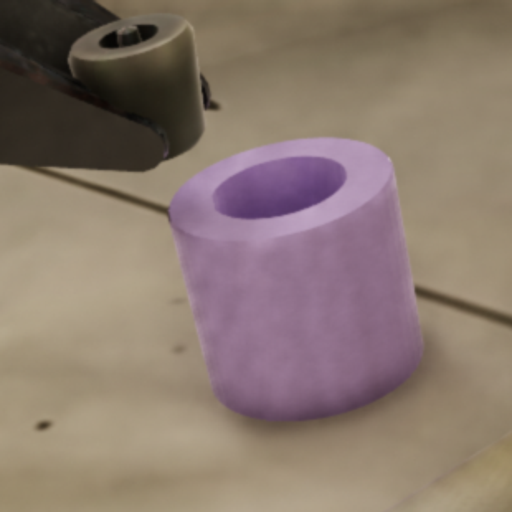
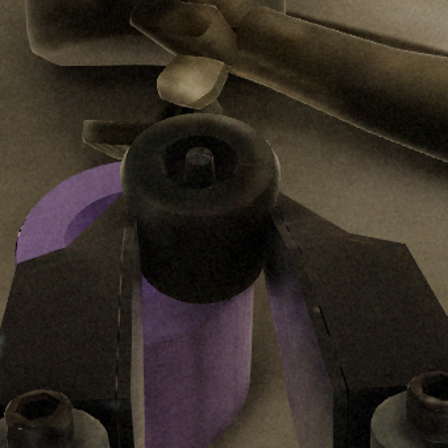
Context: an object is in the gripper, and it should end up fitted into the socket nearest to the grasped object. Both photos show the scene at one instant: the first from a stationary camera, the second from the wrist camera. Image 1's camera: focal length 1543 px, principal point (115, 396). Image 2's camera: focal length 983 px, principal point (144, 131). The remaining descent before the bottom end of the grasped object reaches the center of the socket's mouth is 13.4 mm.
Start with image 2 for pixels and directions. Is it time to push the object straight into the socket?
Not yet. Move the object 9.8 mm to the left and 15.7 mm further from the camera. Then push it straight in.
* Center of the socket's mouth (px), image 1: (278, 186)
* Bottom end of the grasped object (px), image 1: (154, 144)
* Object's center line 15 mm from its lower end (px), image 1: (133, 58)
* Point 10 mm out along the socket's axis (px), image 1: (266, 132)
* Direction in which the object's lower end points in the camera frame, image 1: [0.24, 0.83, 0.50]
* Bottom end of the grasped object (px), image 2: (201, 259)
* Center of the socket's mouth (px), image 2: (134, 242)
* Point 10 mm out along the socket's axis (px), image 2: (130, 199)
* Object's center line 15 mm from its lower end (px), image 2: (199, 183)
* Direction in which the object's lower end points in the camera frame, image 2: [0.05, 0.75, 0.66]
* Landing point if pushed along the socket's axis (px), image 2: (202, 318)
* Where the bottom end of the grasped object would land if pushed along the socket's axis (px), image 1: (173, 216)
